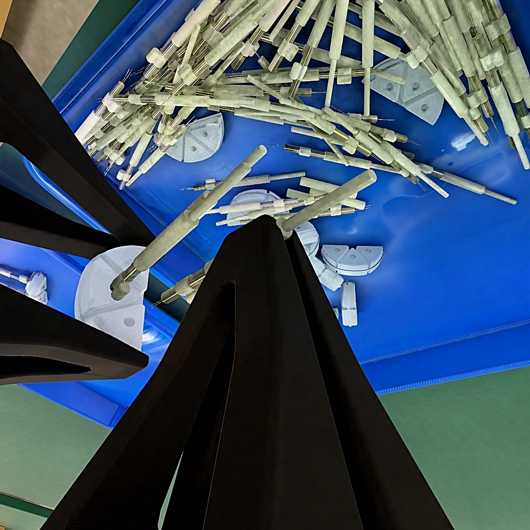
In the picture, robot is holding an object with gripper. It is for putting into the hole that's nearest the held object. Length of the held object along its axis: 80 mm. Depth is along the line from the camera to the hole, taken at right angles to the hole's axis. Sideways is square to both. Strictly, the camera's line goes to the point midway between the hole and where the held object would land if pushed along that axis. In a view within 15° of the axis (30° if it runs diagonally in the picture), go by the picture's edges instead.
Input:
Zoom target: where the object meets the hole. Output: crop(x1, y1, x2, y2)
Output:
crop(100, 260, 200, 360)
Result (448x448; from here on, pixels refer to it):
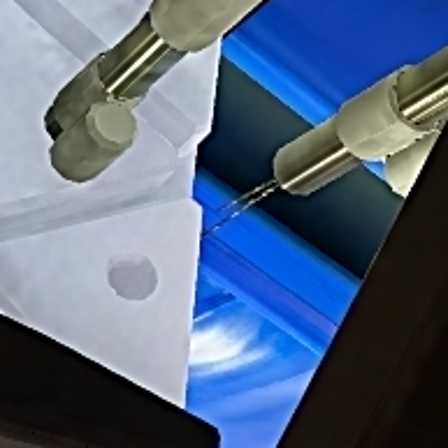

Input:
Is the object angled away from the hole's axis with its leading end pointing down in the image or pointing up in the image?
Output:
up

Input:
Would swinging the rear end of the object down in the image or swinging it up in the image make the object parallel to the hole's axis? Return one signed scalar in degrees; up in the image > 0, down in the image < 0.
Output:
+4

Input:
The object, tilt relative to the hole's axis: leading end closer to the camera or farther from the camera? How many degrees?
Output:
5° farther

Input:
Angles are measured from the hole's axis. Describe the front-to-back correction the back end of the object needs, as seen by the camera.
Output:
Leaning away from the camera

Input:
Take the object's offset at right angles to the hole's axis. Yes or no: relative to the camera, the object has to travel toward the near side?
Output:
Yes

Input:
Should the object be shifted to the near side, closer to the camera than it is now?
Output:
Yes
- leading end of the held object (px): (210, 223)
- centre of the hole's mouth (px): (129, 276)
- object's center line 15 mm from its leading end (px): (326, 155)
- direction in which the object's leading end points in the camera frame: [-0.67, 0.36, 0.65]
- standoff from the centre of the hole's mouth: 7.2 mm
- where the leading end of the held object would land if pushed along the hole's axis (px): (159, 261)
